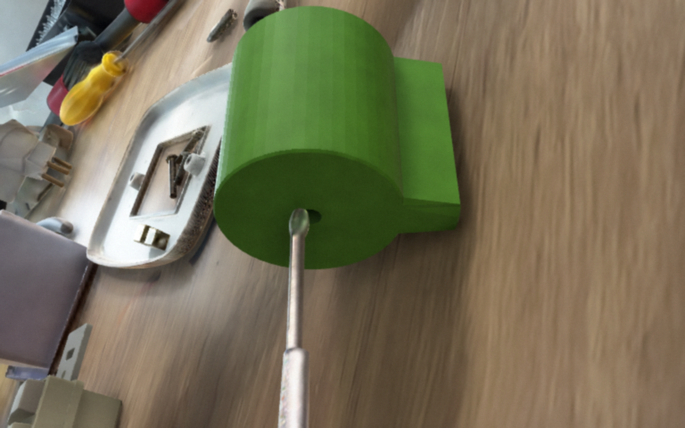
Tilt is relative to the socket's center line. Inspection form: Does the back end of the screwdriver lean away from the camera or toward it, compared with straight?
The back end leans 2.8° toward the camera.

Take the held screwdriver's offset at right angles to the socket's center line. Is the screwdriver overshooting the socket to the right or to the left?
left

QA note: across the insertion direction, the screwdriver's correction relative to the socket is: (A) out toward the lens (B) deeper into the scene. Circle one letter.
B

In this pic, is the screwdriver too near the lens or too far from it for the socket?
Too near
